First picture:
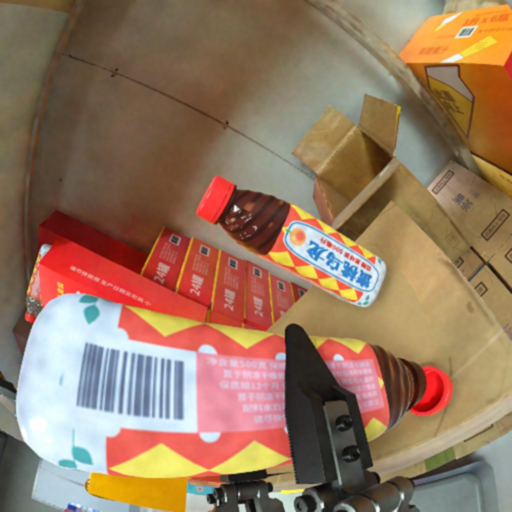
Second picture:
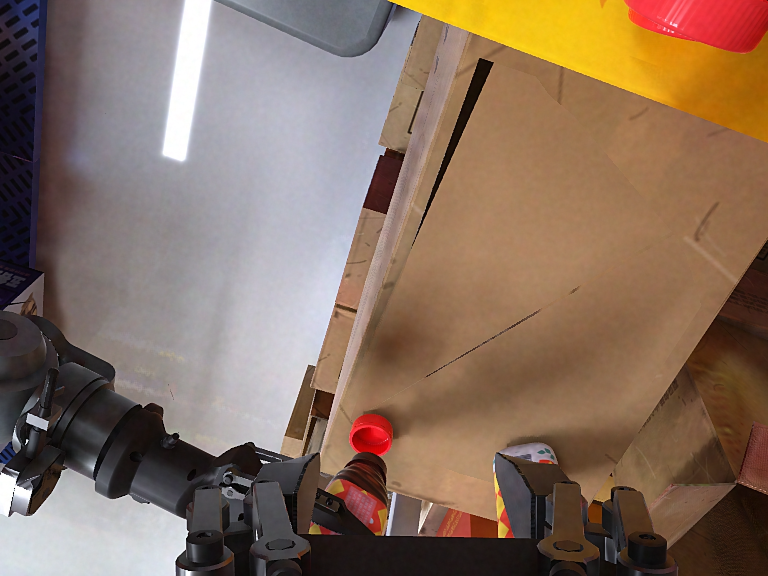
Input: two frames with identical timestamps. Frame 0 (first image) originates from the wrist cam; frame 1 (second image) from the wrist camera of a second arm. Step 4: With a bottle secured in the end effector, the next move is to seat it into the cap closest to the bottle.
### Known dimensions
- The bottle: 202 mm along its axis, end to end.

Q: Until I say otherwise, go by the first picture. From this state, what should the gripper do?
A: Swing the bottle's tail end 12° up in the image, pivoting on its leading end. Shift the bottle 0.3 cm down in the image and 0.1 cm closer to the camera. Then slide it straight in.
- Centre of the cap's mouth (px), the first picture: (424, 390)
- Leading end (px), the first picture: (405, 384)
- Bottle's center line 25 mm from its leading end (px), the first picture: (385, 388)
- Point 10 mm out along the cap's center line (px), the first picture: (418, 390)
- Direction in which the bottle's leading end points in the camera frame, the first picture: [0.89, 0.22, 0.39]
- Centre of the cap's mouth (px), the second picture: (370, 441)
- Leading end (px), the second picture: (368, 468)
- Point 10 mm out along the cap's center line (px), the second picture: (369, 449)
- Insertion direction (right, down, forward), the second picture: [0.11, -0.51, 0.86]
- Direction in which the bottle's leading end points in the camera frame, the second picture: [0.22, -0.34, 0.92]
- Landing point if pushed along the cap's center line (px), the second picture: (372, 443)
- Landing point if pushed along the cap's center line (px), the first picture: (424, 387)
